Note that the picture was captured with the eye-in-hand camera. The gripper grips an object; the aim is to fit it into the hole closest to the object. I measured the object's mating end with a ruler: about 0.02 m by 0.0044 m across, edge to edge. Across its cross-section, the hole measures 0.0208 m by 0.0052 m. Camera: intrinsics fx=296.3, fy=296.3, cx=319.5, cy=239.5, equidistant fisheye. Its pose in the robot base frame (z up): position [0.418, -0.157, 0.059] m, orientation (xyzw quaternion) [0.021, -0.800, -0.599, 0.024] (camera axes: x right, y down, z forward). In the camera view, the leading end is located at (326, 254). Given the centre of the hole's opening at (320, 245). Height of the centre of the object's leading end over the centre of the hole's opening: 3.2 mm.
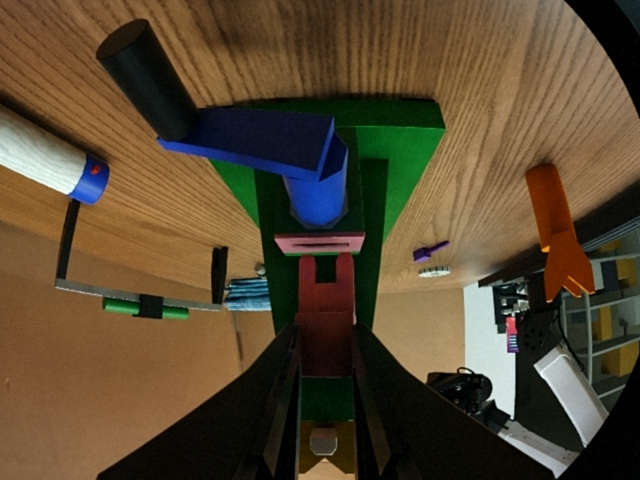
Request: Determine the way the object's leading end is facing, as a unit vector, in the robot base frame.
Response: [-0.01, 0.08, -1.00]
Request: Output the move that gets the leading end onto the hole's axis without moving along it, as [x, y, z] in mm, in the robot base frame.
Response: [2.2, -0.2, 0.0]
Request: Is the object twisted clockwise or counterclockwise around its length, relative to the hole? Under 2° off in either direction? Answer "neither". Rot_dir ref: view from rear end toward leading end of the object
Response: Counterclockwise
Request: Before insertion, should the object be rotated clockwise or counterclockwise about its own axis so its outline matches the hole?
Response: Clockwise
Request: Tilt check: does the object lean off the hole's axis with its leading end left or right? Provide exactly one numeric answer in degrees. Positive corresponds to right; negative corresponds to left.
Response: 0
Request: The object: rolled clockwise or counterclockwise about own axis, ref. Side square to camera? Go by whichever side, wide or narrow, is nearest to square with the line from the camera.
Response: Counterclockwise
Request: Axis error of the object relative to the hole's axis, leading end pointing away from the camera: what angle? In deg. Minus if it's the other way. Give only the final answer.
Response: 5
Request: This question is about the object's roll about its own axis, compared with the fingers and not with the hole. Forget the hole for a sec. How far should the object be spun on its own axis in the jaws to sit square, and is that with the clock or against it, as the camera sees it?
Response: 9 degrees with the clock
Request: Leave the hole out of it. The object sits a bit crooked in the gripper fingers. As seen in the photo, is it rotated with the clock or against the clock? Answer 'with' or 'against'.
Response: against
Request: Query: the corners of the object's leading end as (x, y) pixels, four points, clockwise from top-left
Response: (300, 253), (351, 250), (352, 254), (302, 256)
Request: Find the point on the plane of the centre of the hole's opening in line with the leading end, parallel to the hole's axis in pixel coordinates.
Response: (326, 245)
